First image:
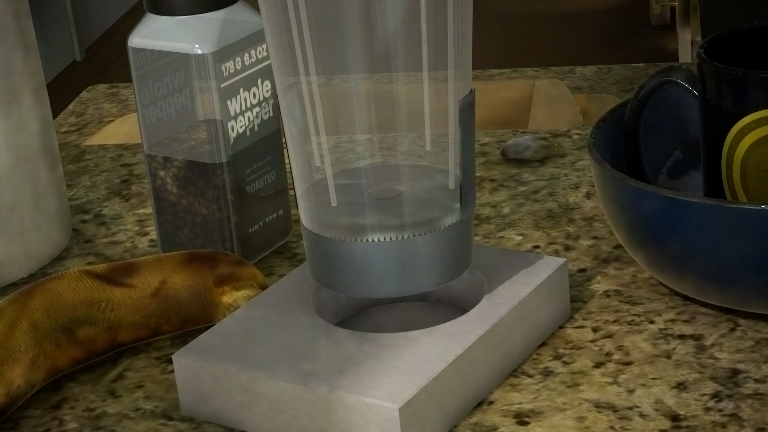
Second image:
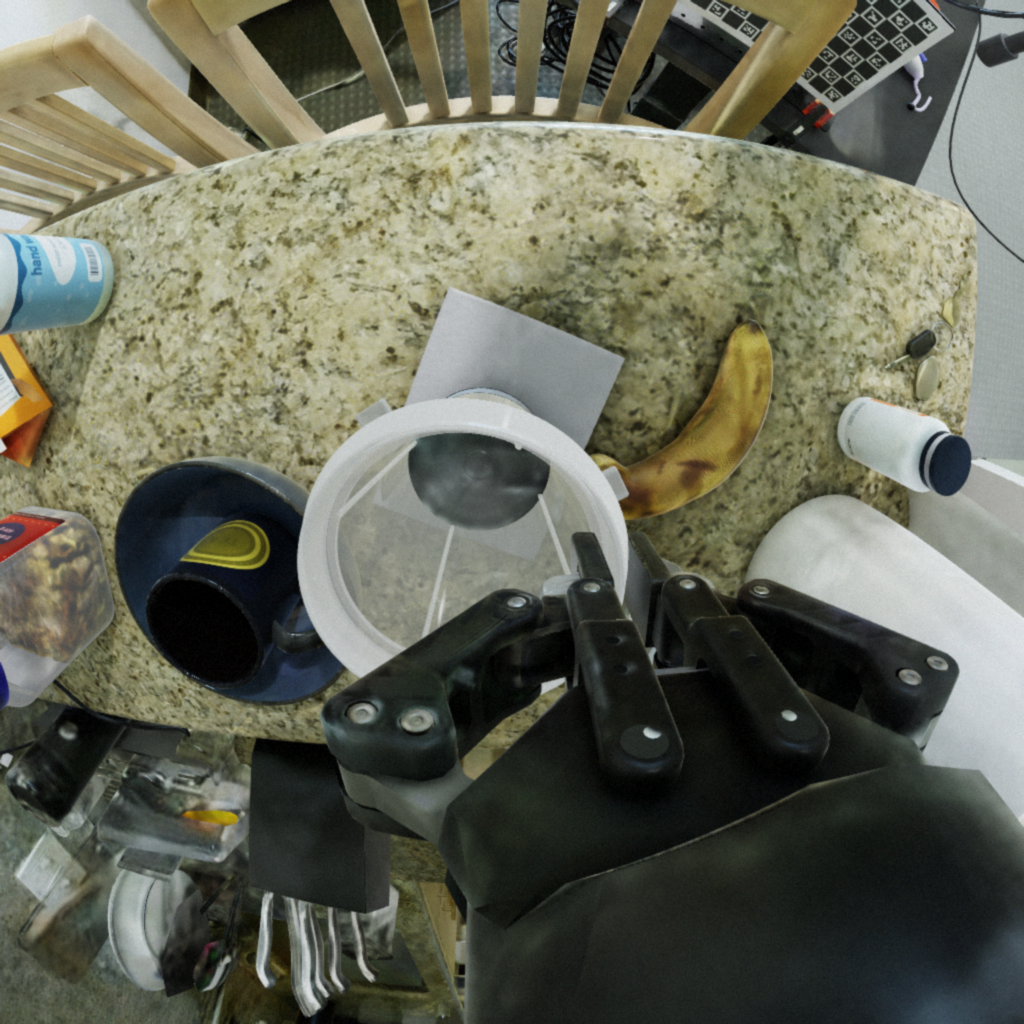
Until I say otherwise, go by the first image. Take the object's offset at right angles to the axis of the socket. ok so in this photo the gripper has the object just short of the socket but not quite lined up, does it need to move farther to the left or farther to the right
farther to the right

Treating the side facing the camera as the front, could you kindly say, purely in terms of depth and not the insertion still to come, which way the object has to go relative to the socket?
Toward the back
